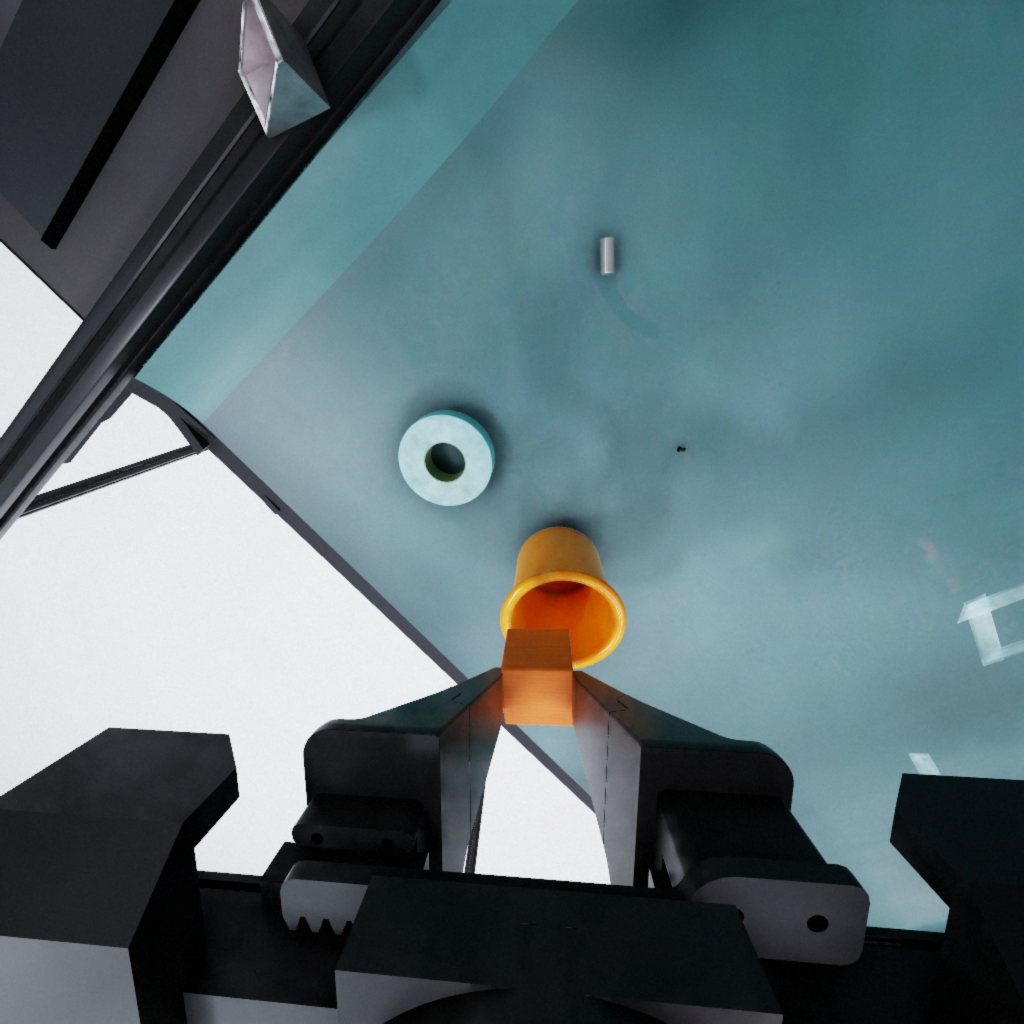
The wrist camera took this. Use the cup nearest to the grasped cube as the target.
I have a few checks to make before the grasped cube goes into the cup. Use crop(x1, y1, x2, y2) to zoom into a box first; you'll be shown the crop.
crop(400, 460, 680, 740)
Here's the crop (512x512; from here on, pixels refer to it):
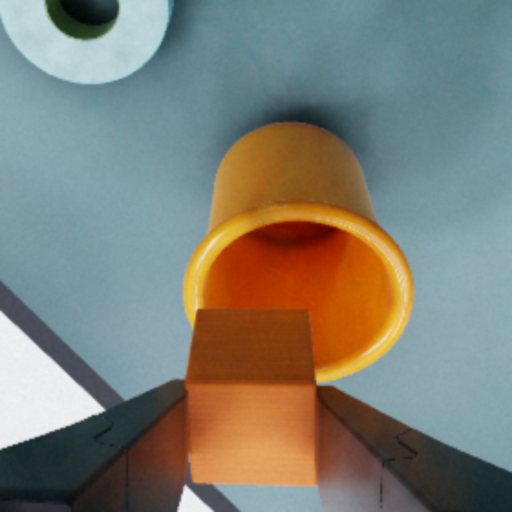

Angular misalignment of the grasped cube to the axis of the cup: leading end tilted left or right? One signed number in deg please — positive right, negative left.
0.7

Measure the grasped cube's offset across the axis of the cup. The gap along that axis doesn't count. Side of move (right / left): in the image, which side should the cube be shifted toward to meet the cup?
Right

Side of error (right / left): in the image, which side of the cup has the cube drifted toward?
Left

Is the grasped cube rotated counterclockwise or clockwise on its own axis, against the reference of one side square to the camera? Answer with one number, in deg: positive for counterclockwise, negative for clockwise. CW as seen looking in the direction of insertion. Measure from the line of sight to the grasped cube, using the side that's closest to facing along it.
3.5

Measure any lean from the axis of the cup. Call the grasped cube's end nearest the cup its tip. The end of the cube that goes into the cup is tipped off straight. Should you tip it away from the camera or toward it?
toward

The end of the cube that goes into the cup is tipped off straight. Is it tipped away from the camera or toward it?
away

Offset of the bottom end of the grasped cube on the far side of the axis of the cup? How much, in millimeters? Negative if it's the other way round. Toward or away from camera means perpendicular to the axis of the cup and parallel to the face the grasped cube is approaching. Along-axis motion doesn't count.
-4.9

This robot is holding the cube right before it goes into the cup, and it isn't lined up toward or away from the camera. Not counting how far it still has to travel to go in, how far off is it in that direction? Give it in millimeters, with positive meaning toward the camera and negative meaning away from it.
+4.9 mm

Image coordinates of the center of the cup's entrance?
(297, 302)

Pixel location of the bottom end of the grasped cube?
(254, 354)

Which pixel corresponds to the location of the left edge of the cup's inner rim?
(200, 303)

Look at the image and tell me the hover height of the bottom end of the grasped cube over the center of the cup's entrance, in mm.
22.8

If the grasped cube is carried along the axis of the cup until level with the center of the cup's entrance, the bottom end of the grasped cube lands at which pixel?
(254, 288)

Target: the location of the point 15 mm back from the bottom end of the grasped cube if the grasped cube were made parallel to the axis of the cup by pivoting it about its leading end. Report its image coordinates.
(254, 407)
